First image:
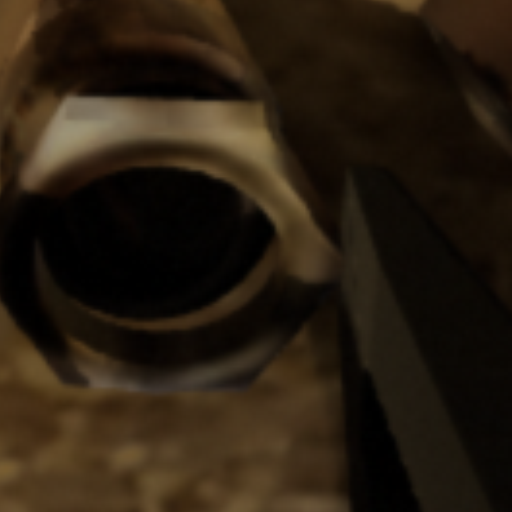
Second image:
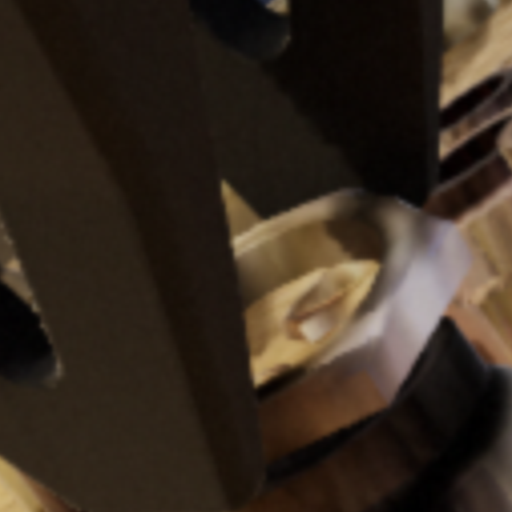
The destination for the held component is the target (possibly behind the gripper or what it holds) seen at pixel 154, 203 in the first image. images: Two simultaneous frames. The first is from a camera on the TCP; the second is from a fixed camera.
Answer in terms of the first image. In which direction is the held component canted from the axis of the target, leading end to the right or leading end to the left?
Right

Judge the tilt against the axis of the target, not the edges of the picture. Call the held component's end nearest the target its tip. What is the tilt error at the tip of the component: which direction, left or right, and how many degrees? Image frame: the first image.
Right, 11°

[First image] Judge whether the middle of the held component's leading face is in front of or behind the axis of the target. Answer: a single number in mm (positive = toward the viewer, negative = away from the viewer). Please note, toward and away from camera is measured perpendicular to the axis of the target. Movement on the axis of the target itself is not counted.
-0.2

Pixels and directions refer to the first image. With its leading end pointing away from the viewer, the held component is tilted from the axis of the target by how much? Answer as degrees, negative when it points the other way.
-10

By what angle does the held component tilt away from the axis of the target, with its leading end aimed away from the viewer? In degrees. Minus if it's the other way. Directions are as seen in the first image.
-10
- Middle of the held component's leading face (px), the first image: (159, 235)
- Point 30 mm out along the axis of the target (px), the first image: (216, 411)
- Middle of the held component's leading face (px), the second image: (289, 351)
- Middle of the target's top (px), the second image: (332, 407)
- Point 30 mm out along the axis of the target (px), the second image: (71, 64)
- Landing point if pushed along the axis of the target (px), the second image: (333, 408)
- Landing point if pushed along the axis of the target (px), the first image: (151, 206)

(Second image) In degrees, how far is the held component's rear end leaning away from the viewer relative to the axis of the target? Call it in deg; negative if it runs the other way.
-14

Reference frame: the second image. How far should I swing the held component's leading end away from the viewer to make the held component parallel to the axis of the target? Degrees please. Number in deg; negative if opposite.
-14
